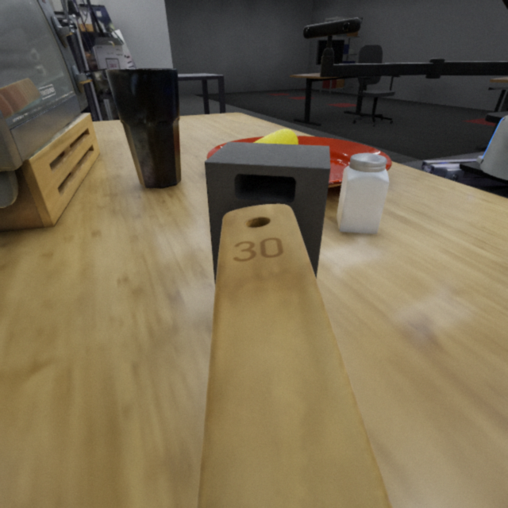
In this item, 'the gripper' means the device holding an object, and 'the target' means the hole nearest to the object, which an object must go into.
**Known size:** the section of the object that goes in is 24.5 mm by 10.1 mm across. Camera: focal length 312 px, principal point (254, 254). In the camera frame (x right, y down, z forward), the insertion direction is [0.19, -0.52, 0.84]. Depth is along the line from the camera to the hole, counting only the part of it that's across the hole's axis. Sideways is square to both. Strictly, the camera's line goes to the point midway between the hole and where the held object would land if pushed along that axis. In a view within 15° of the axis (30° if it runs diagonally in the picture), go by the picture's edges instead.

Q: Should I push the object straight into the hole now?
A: Not yet. Swing the object's back end 11 deg left and 6 deg away from the camera, pivoting on its leading end. Turn it 8 deg clockwise, as seen from its back end. Shift the object 2 mm left and 4 mm towards the camera. Then slide it straight in.

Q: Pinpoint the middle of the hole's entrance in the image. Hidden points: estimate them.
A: (264, 188)

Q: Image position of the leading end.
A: (257, 215)

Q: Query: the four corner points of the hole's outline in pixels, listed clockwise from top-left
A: (234, 173), (296, 177), (294, 202), (235, 198)

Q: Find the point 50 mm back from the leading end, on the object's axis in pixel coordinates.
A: (267, 301)

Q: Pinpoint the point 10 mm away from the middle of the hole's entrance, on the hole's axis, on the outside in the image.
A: (260, 197)

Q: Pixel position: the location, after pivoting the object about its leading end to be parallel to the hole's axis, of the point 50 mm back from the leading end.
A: (219, 302)

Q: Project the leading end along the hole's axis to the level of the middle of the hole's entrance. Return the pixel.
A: (265, 197)

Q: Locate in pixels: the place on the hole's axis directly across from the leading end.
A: (256, 205)
